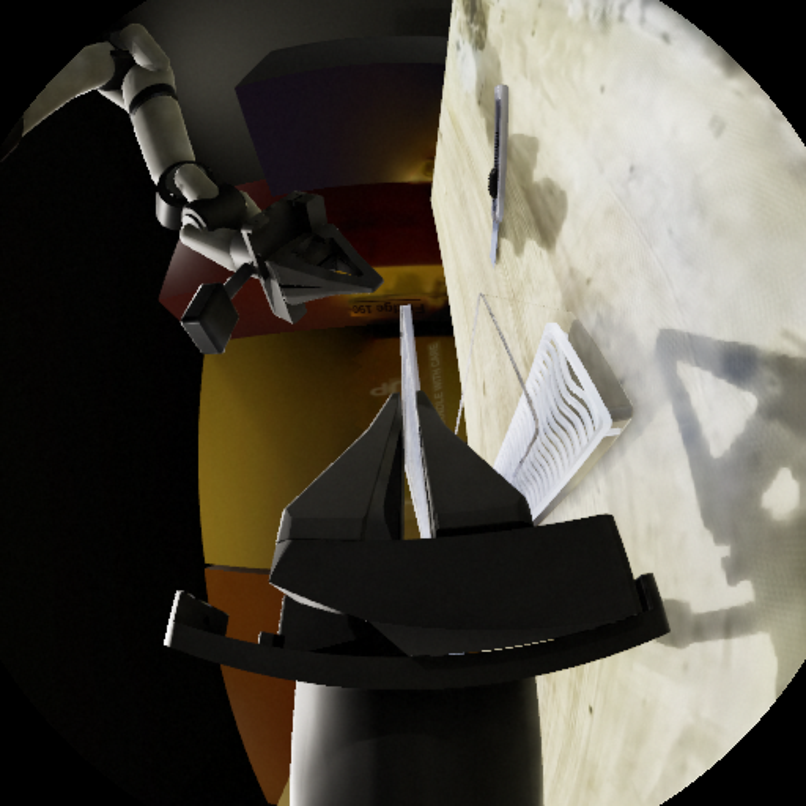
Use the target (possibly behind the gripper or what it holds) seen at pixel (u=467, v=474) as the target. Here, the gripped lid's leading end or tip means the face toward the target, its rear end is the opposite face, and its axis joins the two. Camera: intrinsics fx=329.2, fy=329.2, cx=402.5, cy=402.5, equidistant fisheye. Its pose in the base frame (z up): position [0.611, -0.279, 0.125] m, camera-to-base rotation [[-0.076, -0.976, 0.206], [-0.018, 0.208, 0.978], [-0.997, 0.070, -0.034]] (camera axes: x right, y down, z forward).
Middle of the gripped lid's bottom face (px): (428, 485)
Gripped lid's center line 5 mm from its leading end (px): (422, 485)
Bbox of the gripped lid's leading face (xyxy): [409, 300, 436, 576]
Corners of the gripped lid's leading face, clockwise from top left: (409, 300), (431, 492), (436, 576), (419, 460)
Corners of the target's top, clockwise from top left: (478, 287), (540, 429), (455, 569), (443, 488)
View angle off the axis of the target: 77.9°
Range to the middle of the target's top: 27.3 cm
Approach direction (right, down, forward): [1.00, -0.07, 0.03]
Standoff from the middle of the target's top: 32 mm
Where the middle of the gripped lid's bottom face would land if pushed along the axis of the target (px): (464, 481)
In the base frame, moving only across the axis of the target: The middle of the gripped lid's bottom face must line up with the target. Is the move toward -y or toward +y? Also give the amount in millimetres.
Unclear from this view: probably between 29 mm -y and 4 mm -y. A closer look or another angle would help.
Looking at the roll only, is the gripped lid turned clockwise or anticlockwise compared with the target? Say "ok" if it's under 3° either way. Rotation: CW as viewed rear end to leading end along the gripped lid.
ok
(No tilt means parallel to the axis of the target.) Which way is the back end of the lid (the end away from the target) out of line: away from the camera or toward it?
Away from the camera
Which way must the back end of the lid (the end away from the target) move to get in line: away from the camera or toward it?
Toward it
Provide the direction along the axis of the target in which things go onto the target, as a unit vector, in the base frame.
[0.00, 0.00, -1.00]
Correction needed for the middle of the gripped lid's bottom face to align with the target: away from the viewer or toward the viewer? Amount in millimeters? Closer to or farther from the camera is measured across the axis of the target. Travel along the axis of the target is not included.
Hard to tell from this view: probably between 32 mm toward and 6 mm toward. A closer look or another angle would help.
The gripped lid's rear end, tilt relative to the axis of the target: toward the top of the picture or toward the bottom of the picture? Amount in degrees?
0.6° up
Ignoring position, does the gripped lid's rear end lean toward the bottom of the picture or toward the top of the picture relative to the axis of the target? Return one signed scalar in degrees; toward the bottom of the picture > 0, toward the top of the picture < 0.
-0.6
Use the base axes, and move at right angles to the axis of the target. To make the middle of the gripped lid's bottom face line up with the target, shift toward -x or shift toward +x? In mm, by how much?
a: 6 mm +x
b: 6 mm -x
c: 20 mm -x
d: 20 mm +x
a
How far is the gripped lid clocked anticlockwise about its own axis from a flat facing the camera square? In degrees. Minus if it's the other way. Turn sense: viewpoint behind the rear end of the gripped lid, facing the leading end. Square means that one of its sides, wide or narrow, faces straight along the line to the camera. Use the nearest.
24.9
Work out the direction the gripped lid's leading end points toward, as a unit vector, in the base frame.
[-0.01, -0.11, -0.99]
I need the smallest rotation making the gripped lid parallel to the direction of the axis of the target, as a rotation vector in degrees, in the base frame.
[6, 0, 0]
